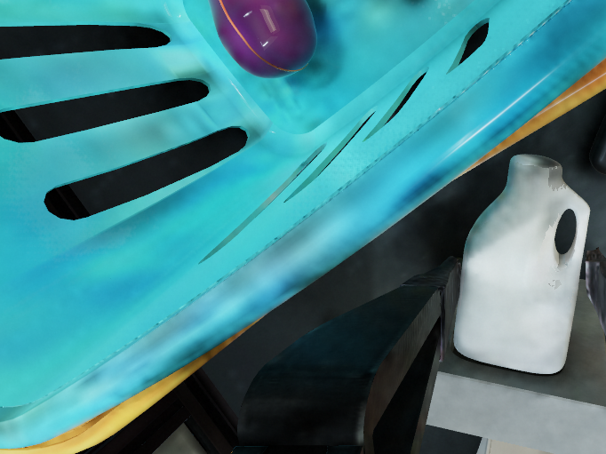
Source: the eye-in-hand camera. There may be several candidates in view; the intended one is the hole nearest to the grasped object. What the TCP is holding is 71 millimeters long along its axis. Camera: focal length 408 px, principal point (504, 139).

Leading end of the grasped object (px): (510, 342)
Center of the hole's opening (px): (509, 338)
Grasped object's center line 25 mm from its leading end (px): (519, 282)
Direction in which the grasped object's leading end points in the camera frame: [-0.13, 0.98, 0.18]
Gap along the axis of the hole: 0.1 cm
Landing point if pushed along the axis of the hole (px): (509, 345)
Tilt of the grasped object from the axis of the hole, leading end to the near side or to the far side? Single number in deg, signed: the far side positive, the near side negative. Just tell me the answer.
-2.9
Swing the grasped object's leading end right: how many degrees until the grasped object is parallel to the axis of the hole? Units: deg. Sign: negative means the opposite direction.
0.9
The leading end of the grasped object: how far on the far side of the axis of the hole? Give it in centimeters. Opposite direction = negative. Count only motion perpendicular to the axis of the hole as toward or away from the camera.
-0.4
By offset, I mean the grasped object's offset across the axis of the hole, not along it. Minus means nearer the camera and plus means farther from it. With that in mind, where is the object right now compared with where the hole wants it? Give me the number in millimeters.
-4 mm
